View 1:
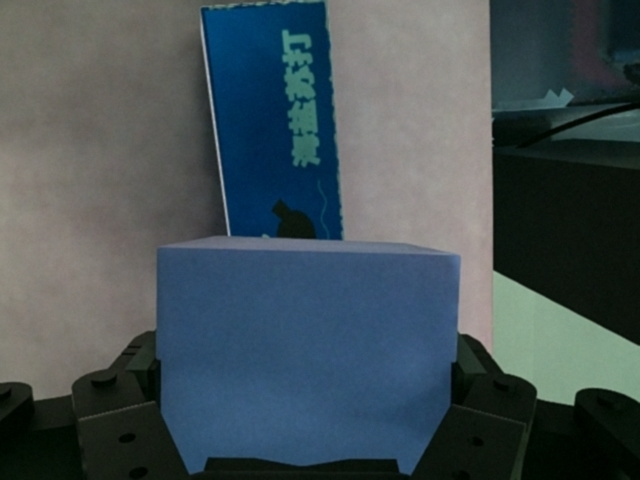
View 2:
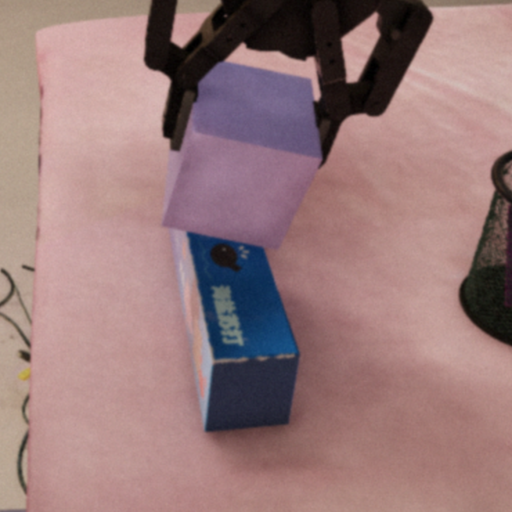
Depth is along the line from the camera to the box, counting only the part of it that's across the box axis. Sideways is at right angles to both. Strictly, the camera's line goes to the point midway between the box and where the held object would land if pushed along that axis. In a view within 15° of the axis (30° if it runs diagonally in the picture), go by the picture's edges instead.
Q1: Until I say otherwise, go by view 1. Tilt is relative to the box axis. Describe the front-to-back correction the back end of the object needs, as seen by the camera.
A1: Leaning away from the camera

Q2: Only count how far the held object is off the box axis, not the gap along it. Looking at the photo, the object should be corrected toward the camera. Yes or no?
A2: Yes

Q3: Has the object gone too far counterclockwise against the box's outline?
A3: No

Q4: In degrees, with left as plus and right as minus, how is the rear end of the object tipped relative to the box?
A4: +6°

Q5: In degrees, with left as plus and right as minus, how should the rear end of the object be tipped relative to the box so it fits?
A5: -6°
